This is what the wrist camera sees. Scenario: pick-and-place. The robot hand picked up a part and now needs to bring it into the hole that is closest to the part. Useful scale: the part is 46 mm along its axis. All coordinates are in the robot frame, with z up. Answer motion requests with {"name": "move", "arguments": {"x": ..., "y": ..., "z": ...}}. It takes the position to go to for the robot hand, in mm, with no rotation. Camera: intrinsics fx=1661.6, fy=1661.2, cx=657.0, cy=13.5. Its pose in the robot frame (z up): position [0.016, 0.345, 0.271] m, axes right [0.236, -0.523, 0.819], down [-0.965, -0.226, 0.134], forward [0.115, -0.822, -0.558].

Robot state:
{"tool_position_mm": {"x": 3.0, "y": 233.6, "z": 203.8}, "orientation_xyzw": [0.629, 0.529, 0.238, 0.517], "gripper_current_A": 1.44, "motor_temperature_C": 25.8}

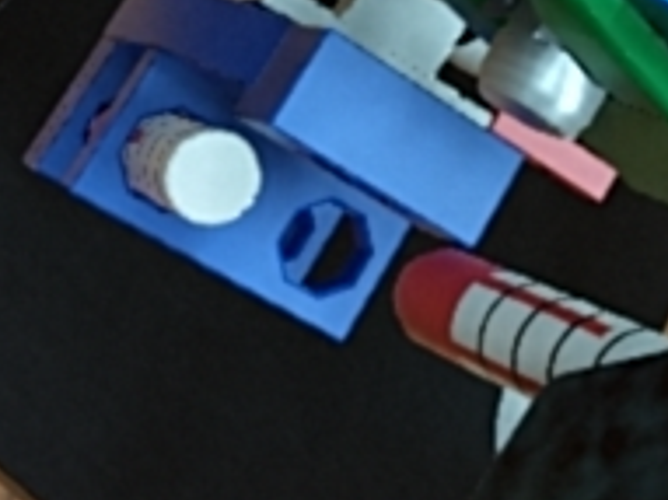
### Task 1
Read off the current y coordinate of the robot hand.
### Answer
233.6
